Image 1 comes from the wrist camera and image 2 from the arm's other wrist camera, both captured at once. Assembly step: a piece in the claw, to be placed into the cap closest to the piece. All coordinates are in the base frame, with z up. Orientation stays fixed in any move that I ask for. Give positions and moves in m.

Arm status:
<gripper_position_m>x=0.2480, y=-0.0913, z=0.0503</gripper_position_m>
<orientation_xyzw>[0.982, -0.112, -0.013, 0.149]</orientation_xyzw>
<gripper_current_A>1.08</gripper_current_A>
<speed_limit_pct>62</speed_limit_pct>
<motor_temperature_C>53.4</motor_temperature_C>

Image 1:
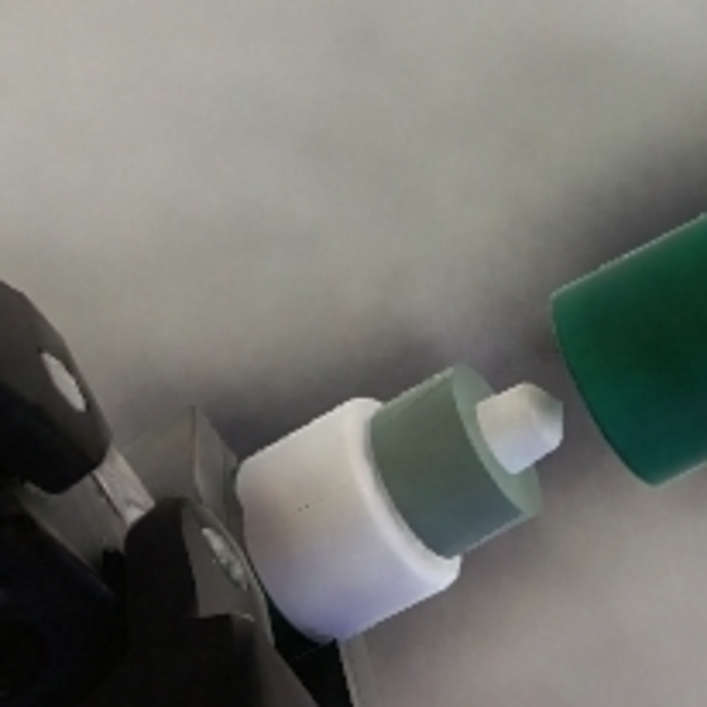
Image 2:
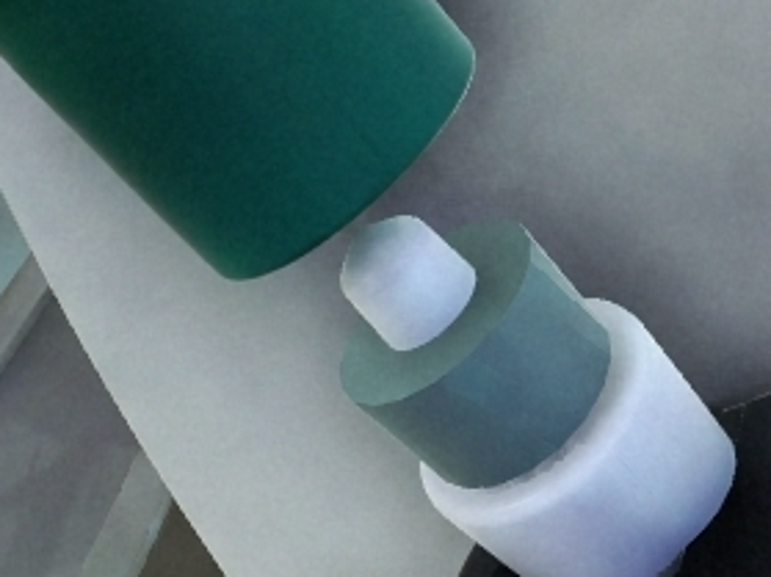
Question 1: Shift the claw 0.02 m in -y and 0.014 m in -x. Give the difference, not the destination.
x=-0.0140, y=-0.0200, z=0.0000
